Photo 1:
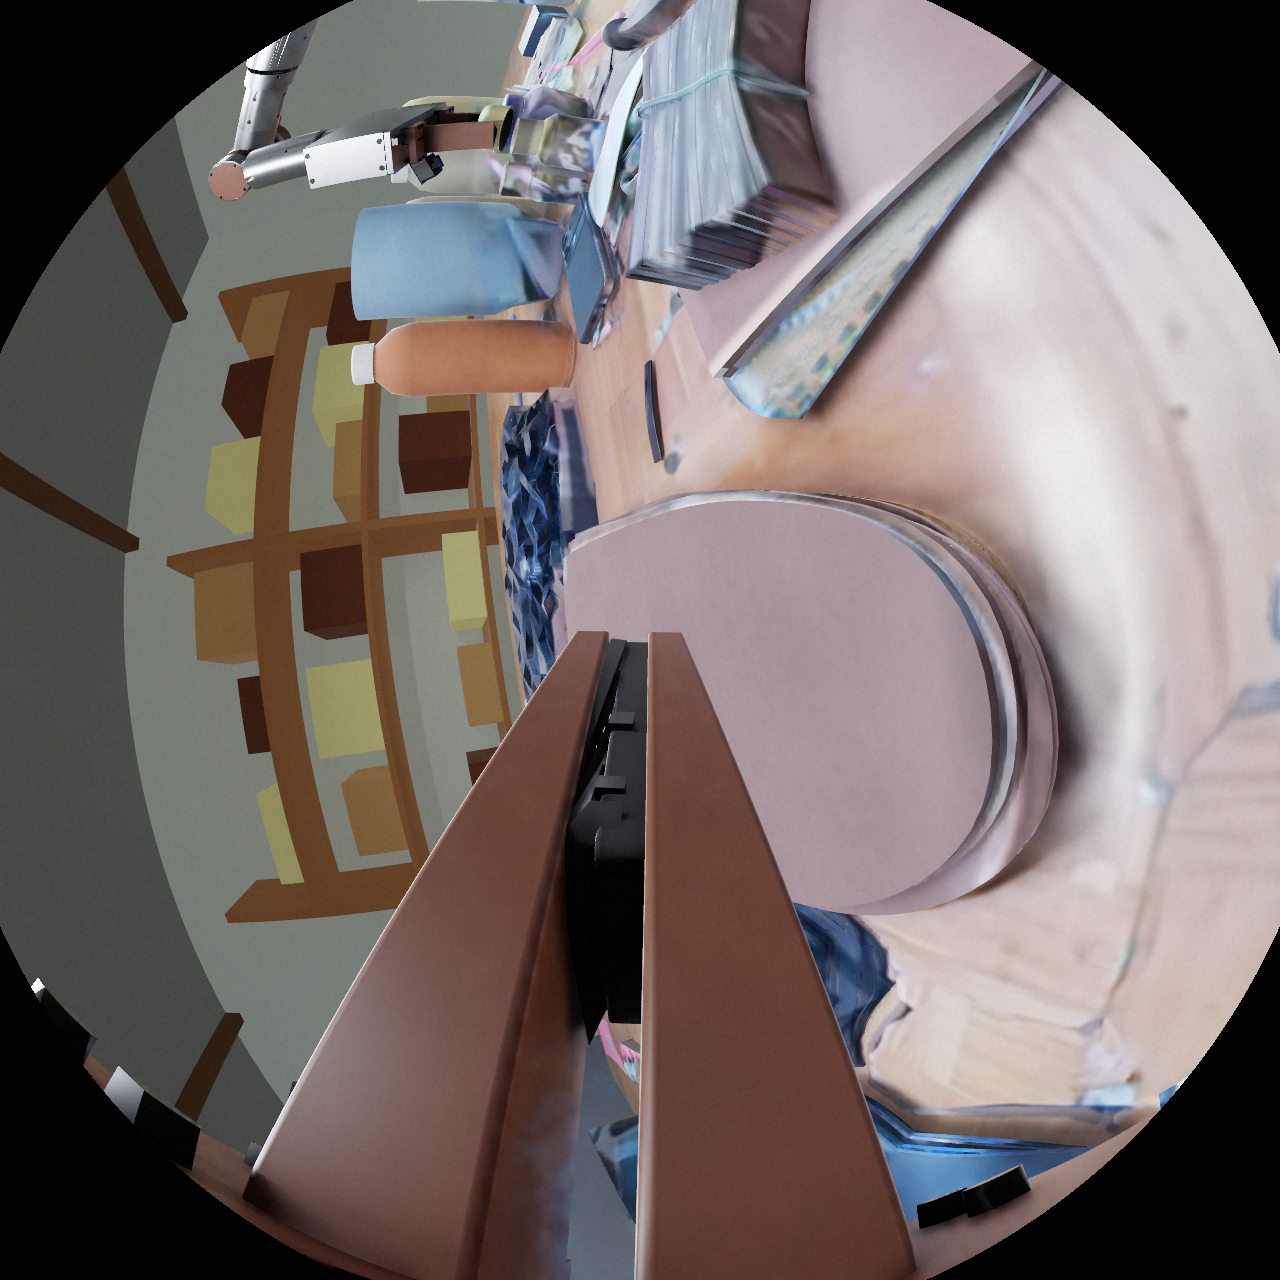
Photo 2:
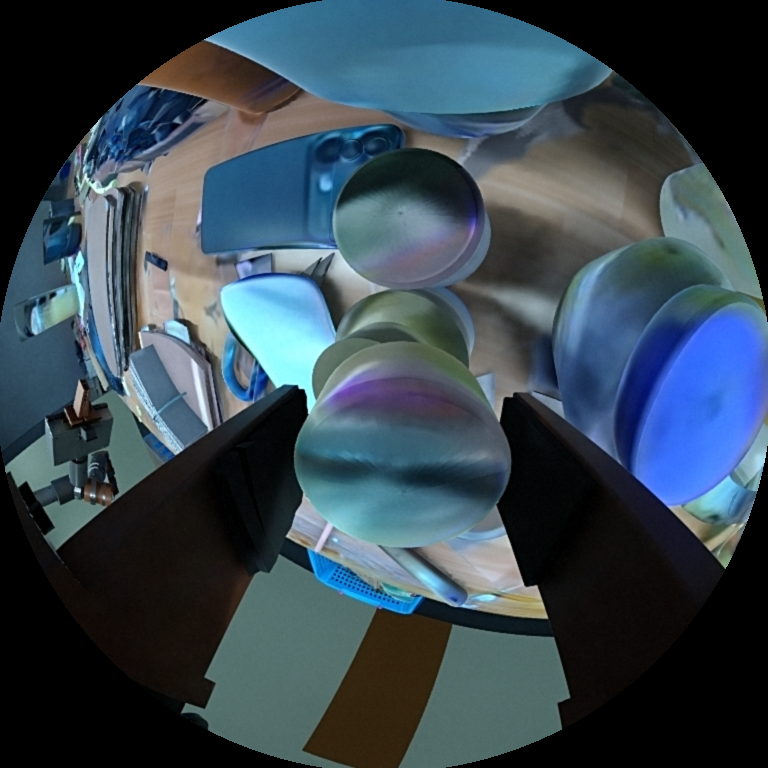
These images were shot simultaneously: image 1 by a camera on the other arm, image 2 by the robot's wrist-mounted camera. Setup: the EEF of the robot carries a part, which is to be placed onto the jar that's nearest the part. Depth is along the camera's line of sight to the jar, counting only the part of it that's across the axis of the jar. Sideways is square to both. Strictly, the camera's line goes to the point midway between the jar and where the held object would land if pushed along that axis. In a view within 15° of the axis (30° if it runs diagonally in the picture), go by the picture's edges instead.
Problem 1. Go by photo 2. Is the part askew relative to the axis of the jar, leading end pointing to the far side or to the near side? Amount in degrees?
far side, 9 degrees
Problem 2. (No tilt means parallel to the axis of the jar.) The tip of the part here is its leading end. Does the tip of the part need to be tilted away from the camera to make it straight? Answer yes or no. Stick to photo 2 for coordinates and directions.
no
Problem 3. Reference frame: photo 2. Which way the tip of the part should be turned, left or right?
It should be turned to the right.
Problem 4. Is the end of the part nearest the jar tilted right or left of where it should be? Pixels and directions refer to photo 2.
left
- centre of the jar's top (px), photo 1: (514, 135)
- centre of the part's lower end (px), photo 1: (506, 128)
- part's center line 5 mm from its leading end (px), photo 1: (500, 128)
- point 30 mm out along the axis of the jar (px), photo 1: (480, 133)
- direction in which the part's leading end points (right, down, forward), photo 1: [0.96, 0.11, 0.27]
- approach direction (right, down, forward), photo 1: [0.91, -0.13, 0.38]
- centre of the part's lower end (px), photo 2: (403, 429)
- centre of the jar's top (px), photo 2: (366, 398)
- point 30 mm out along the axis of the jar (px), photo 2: (312, 463)
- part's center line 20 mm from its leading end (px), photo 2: (401, 483)
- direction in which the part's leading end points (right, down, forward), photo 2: [0.08, -0.41, 0.91]
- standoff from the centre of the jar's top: 7.3 mm
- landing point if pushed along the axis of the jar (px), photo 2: (410, 415)
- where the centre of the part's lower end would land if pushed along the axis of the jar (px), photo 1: (514, 129)
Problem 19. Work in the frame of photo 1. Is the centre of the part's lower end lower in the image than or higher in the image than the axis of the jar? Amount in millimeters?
higher, 6.3 mm
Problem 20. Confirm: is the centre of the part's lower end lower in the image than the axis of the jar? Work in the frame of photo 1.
no
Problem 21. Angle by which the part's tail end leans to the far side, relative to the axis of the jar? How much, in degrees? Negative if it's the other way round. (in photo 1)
+15
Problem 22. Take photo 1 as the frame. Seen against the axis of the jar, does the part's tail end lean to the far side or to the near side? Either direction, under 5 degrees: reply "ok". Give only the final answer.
far side
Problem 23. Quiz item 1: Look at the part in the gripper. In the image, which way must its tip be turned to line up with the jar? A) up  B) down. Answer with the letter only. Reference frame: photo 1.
A
